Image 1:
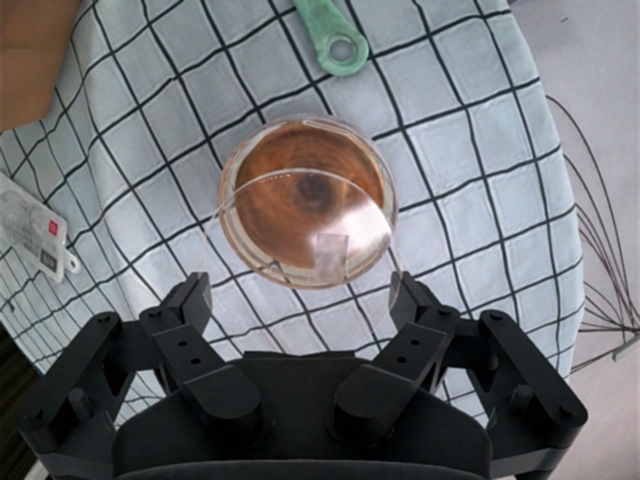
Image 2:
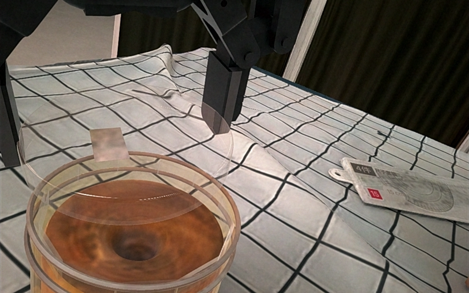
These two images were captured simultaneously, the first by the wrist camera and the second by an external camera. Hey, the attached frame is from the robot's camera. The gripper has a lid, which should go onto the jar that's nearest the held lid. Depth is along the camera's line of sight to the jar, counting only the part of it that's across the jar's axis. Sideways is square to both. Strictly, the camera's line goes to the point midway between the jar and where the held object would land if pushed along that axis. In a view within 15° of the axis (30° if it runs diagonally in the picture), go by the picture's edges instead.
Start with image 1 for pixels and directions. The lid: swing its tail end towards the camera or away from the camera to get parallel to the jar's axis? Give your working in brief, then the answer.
Leading end at (300, 266)
10 mm back along its center line: (299, 276)
If it were straight, that would be at (296, 278)
The difference has a component of 2.4 px towards the camera
At about 2.09 px/mm, that's 2.4 / 2.09 = 1.1 mm
Its tail end leans asin(1.1 / 10) = 6° that way, so its leading end points away from the camera
So: Away

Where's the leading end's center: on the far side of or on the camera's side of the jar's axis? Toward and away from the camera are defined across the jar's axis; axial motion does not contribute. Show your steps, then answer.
Image 1: leading end at (300, 266), jar at (304, 210)
Image 2: leading end at (134, 150), jar at (144, 203)
Let g be the gap along the axis, d the offset away from image 1's camera, and s the offset to the right in image 1
s ≈ 7.0 mm
In image 1 it looks 23.0 mm out along the axis: 0.34 g + 0.94 d - 0.07 s = 23.0
In image 2 it looks 21.9 mm out along the axis: 0.78 g + 0.63 d - 0.03 s = 21.9
Solving: g = 11.5 mm, d = 20.8 mm
So: Far side

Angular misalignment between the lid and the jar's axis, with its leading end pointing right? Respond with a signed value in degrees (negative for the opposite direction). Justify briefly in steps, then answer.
Leading end at (300, 266)
10 mm back along its center line: (299, 276)
If it were straight, that would be at (296, 278)
The difference has a component of 2.8 px right
At about 2.44 px/mm, that's 2.8 / 2.44 = 1.1 mm
Its tail end leans asin(1.1 / 10) = 6° that way, so its leading end points left
So: -6
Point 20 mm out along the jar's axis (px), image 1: (297, 226)
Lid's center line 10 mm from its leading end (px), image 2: (134, 132)
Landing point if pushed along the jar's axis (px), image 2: (131, 172)
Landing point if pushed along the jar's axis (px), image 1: (304, 255)
